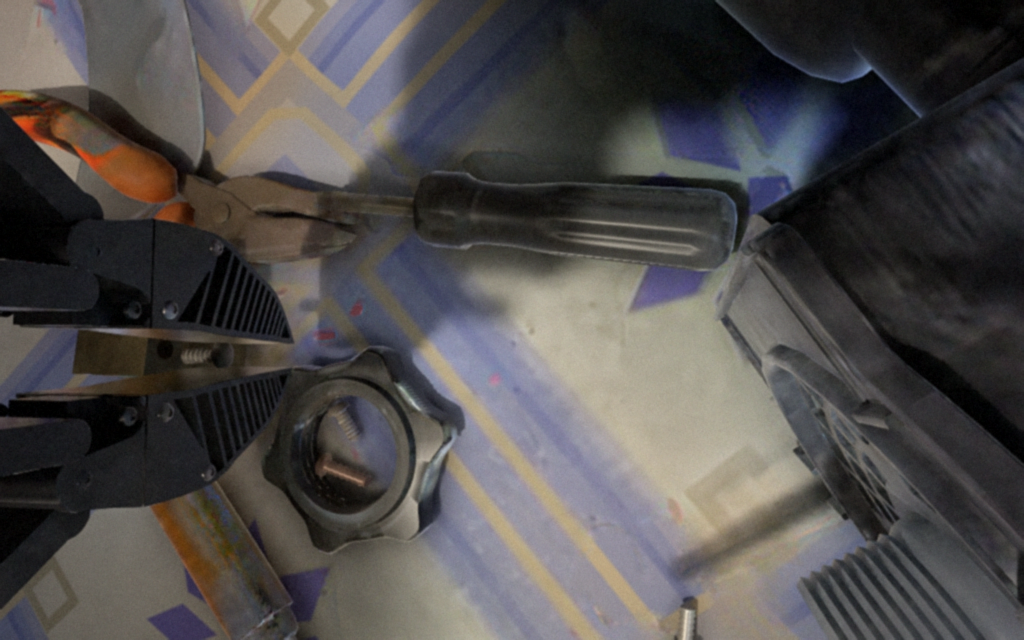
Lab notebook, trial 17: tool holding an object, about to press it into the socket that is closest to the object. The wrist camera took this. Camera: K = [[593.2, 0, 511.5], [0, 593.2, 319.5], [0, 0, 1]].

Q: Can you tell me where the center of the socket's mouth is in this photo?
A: (165, 349)
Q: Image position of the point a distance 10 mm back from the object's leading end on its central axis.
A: (210, 355)
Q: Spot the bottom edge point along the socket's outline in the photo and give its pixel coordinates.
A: (164, 359)
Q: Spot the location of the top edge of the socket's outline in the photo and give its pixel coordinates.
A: (165, 339)
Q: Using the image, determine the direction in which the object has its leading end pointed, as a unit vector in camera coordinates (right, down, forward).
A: [-0.98, 0.05, 0.19]
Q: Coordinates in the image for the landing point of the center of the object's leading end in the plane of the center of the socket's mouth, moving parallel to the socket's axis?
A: (151, 355)
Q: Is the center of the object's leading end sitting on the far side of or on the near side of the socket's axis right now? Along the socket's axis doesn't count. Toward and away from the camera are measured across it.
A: near side
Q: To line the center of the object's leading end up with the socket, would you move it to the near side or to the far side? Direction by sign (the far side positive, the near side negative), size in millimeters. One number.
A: 4.7
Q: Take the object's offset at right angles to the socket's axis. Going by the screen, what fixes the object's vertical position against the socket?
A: Bring it higher
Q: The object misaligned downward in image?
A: Yes
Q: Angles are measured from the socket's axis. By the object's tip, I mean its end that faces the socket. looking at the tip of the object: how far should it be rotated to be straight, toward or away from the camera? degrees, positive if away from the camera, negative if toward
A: +5.4°
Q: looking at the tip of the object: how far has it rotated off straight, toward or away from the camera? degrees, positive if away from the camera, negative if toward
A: -5.4°
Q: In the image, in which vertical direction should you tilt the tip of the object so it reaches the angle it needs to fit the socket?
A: Up
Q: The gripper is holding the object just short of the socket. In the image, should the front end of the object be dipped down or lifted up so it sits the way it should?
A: up
